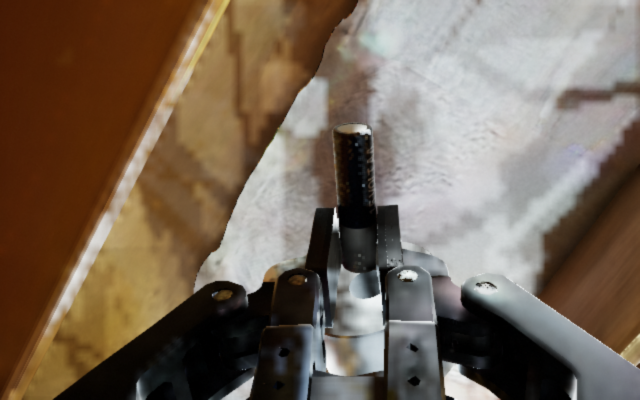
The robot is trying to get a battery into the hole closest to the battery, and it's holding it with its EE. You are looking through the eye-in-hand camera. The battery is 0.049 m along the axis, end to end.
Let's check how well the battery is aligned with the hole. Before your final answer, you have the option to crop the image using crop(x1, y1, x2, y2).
crop(200, 100, 460, 360)
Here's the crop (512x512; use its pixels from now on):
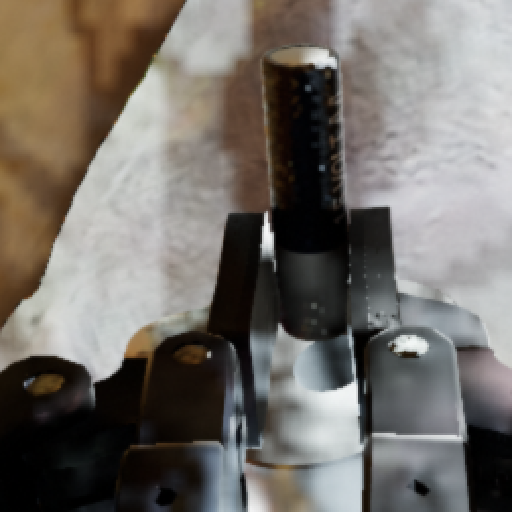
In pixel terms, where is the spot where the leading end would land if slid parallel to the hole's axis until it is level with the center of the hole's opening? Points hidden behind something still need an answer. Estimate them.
(329, 362)
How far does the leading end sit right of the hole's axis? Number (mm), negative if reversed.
-0.4
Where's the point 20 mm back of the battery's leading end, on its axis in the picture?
(309, 224)
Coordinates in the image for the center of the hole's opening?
(331, 362)
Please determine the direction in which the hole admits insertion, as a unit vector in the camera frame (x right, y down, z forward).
[0.33, 0.83, 0.44]
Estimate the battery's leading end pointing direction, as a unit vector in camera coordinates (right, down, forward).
[0.08, 0.92, 0.39]
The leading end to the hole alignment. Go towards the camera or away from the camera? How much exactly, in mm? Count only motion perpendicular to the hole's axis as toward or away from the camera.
0.1 mm towards
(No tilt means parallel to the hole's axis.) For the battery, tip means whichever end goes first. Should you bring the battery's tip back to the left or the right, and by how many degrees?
The right, 15.1°
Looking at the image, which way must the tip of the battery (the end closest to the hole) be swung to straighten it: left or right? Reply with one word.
right
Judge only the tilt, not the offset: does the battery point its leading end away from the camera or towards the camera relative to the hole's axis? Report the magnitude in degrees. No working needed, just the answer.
2.6° towards
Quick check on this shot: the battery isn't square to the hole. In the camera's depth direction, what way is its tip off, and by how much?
Toward the camera, 2.6°
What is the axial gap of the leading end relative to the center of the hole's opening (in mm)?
7.9
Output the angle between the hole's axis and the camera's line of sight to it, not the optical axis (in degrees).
54.0
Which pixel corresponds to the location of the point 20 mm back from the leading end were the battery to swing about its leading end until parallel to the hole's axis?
(279, 234)
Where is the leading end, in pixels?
(315, 328)
